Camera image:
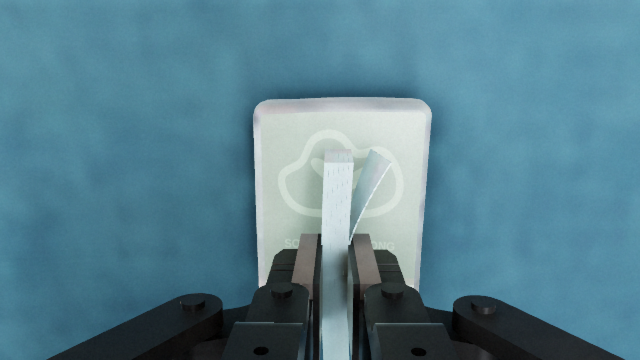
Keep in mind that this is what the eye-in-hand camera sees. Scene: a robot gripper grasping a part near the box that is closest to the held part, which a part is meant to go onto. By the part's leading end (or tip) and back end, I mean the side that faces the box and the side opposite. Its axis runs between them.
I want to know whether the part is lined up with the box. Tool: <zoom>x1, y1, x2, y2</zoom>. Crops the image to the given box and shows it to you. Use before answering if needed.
<zoom>180, 0, 540, 360</zoom>
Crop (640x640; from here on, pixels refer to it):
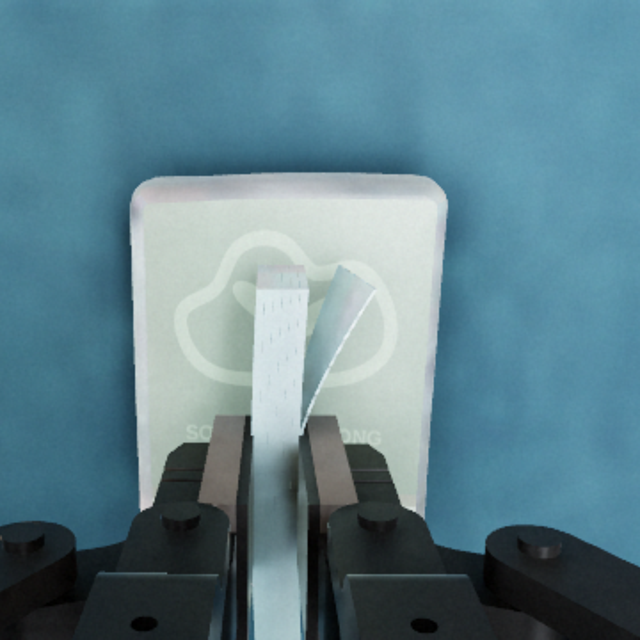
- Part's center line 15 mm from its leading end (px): (289, 507)
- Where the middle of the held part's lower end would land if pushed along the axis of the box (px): (286, 462)
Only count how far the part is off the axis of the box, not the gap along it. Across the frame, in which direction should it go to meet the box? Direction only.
right
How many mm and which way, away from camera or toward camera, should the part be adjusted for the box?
11.0 mm toward the camera.
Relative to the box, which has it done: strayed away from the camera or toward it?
away
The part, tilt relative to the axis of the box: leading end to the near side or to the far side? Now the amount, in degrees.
Far side, 1 deg
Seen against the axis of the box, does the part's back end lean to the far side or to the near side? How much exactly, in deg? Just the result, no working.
Near side, 1 deg
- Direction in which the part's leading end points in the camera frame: [0.01, -0.25, 0.97]
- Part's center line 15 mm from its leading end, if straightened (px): (292, 509)
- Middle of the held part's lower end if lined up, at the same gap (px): (288, 411)
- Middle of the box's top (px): (287, 404)
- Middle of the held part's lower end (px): (287, 470)
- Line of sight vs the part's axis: 24 deg
